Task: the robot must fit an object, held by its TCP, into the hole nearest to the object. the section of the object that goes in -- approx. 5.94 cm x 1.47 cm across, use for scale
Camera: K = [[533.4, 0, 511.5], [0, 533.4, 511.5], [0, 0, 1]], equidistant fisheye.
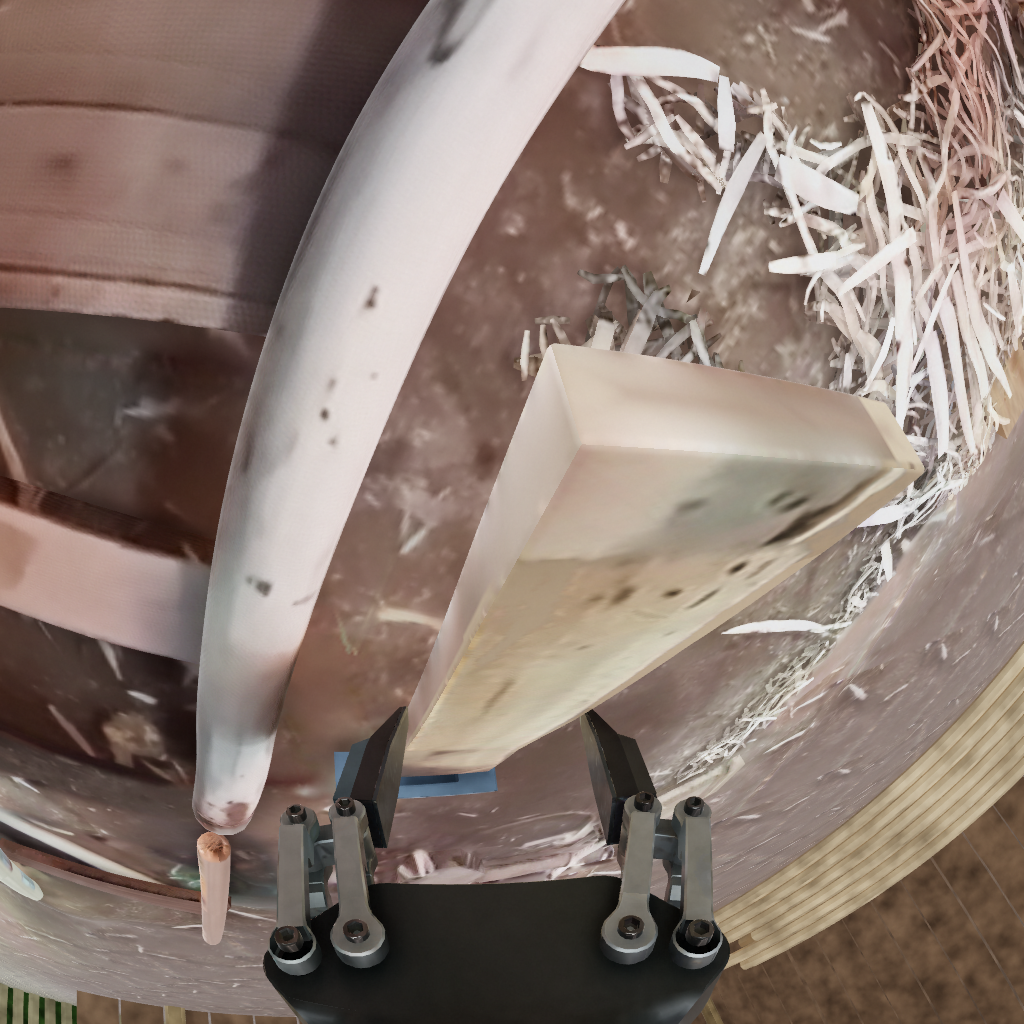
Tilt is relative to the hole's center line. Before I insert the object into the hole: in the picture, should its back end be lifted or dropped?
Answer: Dropped
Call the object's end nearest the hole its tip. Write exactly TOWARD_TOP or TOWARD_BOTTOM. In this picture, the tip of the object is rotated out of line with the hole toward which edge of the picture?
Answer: TOWARD_BOTTOM
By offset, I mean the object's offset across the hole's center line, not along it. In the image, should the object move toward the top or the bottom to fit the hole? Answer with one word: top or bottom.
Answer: bottom
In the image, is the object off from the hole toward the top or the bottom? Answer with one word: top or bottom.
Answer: top
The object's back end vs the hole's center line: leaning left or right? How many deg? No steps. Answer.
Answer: Right, 1 degree
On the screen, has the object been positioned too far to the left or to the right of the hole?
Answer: It has been positioned too far to the right.
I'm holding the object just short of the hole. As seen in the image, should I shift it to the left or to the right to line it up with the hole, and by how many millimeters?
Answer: To the left, 18.5 mm
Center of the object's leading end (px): [441, 764]
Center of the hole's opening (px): [410, 772]
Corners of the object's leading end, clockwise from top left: [393, 755], [486, 750], [489, 771], [395, 777]
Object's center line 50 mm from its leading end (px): [453, 753]
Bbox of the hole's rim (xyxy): [361, 757, 458, 786]
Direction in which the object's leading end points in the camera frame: [-0.25, 0.55, 0.80]
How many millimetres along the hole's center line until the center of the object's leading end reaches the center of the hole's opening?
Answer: Unclear from nearly end-on: roughly 5 to 41 mm. A look from the side would help.
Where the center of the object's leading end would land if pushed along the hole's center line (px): [439, 765]
